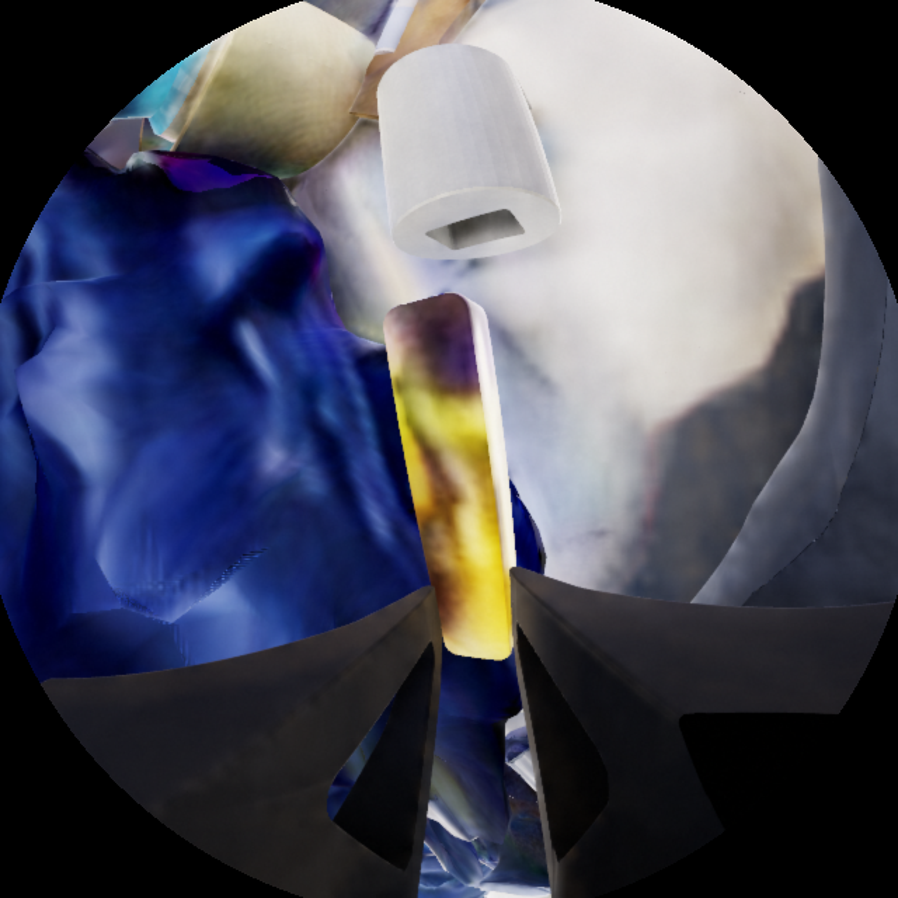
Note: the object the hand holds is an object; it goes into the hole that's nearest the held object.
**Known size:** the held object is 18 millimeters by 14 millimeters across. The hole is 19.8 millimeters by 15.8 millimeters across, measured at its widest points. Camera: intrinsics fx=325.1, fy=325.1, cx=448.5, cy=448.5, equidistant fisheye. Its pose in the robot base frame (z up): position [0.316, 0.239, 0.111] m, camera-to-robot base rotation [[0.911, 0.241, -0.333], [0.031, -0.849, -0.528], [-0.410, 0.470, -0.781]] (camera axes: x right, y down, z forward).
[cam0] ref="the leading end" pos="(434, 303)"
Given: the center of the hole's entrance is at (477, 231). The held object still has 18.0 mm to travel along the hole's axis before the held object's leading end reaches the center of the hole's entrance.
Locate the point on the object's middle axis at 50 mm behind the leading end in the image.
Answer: (468, 533)

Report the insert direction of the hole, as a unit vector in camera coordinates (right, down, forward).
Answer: [-0.13, -0.96, -0.23]

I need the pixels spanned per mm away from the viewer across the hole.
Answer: 1.7

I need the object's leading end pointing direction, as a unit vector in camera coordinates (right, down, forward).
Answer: [-0.15, -0.97, -0.21]

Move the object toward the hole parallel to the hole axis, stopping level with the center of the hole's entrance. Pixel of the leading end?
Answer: (423, 226)

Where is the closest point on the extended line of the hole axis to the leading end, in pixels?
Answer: (488, 303)

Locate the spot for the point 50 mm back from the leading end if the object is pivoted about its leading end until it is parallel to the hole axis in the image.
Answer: (464, 531)

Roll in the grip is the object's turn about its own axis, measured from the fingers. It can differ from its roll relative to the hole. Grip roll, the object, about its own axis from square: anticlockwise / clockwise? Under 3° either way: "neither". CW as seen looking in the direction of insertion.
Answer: Anticlockwise

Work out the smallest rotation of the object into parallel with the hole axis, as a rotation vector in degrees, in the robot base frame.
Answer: [1, 0, -1]

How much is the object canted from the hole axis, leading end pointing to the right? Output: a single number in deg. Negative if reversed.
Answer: -1

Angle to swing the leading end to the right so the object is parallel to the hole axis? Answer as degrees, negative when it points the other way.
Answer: +1

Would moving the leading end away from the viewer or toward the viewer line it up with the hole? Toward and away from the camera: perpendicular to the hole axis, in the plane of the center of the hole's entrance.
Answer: Away

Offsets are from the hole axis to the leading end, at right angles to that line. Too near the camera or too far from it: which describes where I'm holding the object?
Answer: Too near the camera.

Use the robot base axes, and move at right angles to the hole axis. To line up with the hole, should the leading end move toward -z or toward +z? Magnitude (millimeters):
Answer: -z, 10.8 mm

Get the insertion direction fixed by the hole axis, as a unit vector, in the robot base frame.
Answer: [-0.28, 0.93, -0.22]

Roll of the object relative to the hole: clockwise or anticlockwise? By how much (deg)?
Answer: Clockwise, 7°

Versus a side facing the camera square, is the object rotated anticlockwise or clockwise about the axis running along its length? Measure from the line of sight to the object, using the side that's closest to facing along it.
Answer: Anticlockwise

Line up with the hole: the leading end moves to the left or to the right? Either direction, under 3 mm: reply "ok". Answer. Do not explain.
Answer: Right

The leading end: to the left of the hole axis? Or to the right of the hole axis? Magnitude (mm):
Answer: Left, 11.5 mm

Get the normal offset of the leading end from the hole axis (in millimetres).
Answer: 13.5 mm
